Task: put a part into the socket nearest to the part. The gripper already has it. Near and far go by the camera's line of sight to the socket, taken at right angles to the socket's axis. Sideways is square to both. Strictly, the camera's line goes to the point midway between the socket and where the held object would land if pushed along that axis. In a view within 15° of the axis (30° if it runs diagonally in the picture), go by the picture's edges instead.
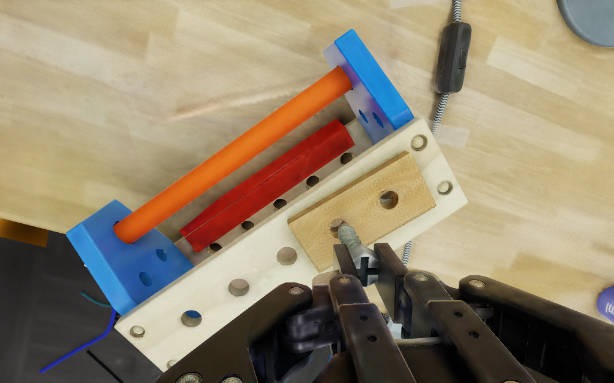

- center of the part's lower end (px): (344,228)
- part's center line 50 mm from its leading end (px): (363,270)
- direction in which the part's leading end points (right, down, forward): [-0.08, -0.30, 0.95]
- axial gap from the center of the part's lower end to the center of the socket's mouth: 5.4 mm
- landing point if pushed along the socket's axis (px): (342,225)
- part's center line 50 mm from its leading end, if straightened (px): (366,268)
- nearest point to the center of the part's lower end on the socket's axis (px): (341,232)
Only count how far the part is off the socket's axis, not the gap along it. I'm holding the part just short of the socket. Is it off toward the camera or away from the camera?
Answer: It's off toward the camera.
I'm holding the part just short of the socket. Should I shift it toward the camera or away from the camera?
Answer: I should shift it away from the camera.
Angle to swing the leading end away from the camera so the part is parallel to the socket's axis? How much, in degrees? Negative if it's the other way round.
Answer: 0
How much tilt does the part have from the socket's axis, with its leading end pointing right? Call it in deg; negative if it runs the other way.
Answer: 2
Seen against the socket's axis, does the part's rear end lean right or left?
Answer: left
